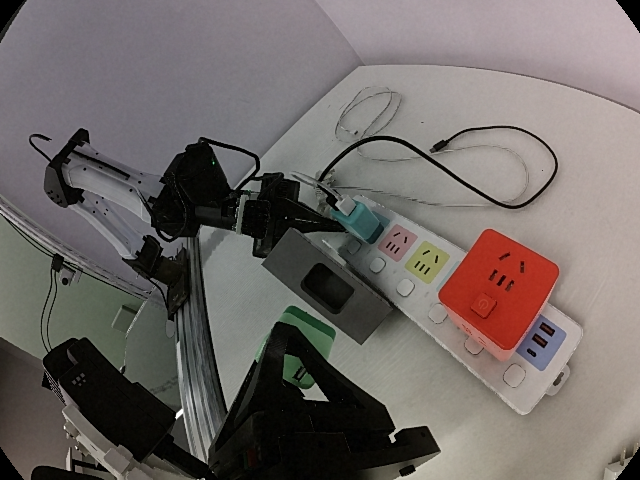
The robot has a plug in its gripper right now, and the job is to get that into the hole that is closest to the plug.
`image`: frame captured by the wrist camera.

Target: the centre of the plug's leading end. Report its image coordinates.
[312, 318]
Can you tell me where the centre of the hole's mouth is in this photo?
[327, 288]
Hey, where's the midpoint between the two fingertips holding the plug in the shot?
[277, 341]
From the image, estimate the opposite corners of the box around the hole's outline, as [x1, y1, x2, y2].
[297, 259, 358, 317]
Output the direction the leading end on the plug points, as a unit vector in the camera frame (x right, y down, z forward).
[0.22, -0.21, 0.95]
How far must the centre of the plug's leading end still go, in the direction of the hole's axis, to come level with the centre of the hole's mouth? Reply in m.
Unclear from nearly end-on: probably 0.0110 to 0.0350 m. A look from the side would settle it.
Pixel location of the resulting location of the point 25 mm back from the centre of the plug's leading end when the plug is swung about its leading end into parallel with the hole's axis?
[307, 327]
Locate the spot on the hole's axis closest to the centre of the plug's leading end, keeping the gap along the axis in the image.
[324, 294]
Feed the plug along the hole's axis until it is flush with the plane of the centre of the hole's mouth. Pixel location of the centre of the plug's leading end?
[316, 310]
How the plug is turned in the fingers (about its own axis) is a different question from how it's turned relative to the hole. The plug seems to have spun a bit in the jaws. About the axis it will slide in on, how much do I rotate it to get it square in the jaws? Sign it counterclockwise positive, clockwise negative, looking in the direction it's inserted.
-2°
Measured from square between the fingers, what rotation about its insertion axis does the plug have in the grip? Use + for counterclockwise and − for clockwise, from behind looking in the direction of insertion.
2°
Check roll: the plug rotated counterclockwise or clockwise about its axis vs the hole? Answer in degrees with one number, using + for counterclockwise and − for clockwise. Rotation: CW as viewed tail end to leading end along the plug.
8
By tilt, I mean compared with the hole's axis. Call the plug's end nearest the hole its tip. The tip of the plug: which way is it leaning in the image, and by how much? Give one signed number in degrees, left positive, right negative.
-6°
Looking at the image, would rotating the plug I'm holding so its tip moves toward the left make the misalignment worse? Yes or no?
No
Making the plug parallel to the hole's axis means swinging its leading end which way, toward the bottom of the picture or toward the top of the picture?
Down
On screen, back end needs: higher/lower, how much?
Higher, 14°
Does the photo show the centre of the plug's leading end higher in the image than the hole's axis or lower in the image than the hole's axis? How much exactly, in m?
Lower, 0.0196 m
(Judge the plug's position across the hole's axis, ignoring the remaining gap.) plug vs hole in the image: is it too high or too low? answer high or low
low
